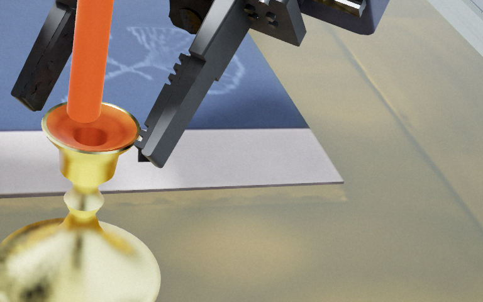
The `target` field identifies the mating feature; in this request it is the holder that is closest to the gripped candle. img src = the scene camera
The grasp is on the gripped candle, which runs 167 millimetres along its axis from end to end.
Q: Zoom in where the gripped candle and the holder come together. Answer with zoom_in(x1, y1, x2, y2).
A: zoom_in(0, 30, 190, 220)
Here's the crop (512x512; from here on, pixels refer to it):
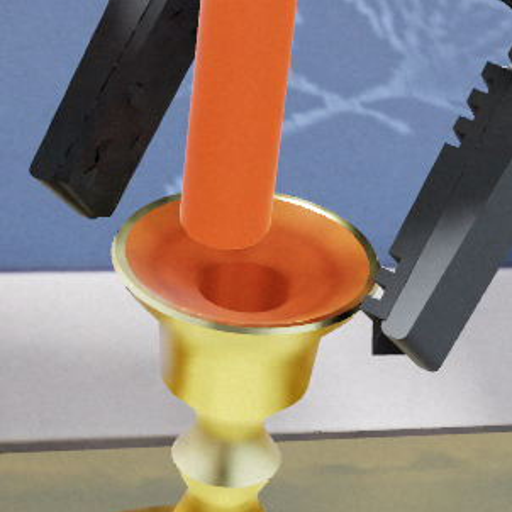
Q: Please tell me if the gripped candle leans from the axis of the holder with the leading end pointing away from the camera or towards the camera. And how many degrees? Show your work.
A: If it were straight, the gripped candle would be seen about 59° from end-on
It's seen about 55° from end-on
Its top leans 59 - 55 = 4° towards the camera, so its leading end points away from the camera
Answer: 4° away
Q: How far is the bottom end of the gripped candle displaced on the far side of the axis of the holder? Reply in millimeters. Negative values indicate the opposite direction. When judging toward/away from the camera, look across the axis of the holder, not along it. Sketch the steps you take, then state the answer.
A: Leading end at (224, 226), holder at (248, 255)
Gap along the axis ≈ 6.2 mm
Pushed straight in, it lands at (220, 266)
Its miss has a component of 14.2 px towards the camera
Scale that way ≈ 4.05 px/mm
Offset = 14.2 / 4.05 = 3.5 mm
Answer: -3.5
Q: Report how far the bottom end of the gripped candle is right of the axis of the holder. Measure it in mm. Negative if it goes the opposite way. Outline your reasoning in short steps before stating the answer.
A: Leading end at (224, 226), holder at (248, 255)
Gap along the axis ≈ 6.2 mm
Pushed straight in, it lands at (220, 266)
Its miss has a component of 26.5 px left
Scale that way ≈ 7.75 px/mm
Offset = 26.5 / 7.75 = 3.4 mm
Answer: -3.4
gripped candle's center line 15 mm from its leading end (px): (235, 128)
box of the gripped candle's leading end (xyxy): [178, 200, 269, 252]
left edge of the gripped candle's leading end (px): (178, 220)
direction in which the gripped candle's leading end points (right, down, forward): [-0.18, 0.79, 0.58]
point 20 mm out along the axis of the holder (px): (262, 122)
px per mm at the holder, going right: 7.7
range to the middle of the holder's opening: 34.3 cm
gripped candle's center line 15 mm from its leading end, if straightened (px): (234, 124)
